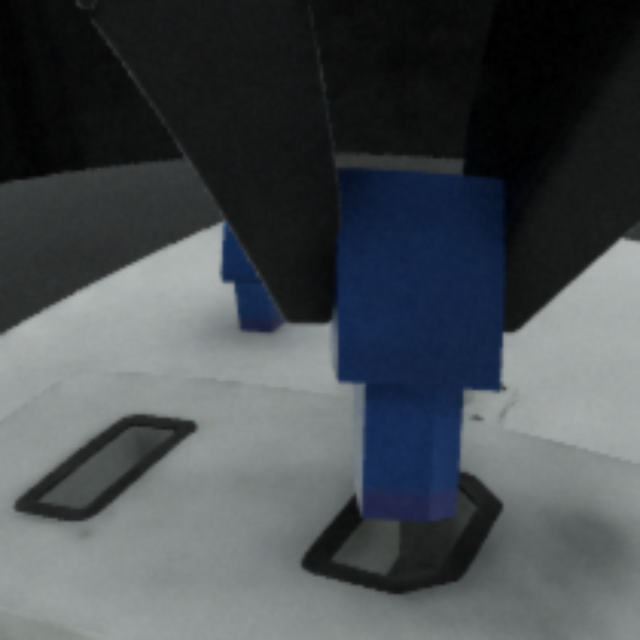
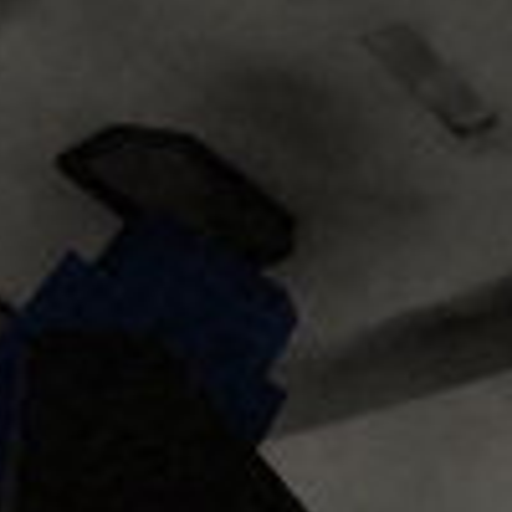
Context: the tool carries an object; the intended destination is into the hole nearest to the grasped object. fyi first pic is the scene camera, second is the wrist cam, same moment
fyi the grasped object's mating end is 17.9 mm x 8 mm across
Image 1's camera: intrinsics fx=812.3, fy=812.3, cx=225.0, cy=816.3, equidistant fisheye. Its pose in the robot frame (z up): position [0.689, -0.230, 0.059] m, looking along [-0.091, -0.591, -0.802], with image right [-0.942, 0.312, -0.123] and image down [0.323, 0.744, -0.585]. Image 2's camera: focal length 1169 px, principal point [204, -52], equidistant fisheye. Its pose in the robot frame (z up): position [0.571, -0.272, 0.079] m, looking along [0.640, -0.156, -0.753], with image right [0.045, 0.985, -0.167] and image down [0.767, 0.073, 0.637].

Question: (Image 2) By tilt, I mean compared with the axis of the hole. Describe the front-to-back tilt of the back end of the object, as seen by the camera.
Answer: Leaning toward the camera
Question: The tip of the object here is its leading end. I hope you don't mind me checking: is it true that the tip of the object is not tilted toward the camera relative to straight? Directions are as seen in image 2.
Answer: Yes
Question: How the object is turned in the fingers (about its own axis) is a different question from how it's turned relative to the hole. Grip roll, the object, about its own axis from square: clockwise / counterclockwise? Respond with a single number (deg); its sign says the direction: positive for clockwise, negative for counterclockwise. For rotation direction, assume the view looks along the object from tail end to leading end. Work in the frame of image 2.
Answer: 2
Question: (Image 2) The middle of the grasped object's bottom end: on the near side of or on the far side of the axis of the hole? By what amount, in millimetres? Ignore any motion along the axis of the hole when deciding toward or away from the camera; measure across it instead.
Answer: far side, 2.5 mm
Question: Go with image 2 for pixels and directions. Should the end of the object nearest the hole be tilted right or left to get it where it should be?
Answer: left
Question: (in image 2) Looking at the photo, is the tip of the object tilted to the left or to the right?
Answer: To the right.
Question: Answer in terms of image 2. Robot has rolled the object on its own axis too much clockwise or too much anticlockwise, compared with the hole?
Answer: anticlockwise
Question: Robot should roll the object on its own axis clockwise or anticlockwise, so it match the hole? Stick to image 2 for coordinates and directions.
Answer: clockwise
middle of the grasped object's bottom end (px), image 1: [400, 496]
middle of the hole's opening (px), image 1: [413, 521]
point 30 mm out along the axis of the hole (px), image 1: [413, 214]
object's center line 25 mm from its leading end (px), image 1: [405, 216]
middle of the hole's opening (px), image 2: [187, 203]
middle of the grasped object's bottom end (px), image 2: [211, 273]
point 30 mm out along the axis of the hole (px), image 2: [119, 501]
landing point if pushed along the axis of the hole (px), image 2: [220, 226]
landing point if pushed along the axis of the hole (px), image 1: [399, 544]
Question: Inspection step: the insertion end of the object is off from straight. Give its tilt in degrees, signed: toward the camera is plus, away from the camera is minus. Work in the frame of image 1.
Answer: 19°
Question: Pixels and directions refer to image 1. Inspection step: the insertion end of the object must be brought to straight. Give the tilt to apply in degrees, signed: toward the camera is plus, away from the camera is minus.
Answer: -19°
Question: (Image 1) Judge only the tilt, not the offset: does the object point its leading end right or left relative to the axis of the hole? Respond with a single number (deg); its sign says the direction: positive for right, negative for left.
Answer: -1
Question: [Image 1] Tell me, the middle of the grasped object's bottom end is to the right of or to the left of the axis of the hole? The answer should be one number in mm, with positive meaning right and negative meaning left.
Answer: -1.3
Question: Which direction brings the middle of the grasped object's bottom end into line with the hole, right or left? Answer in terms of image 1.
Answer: right
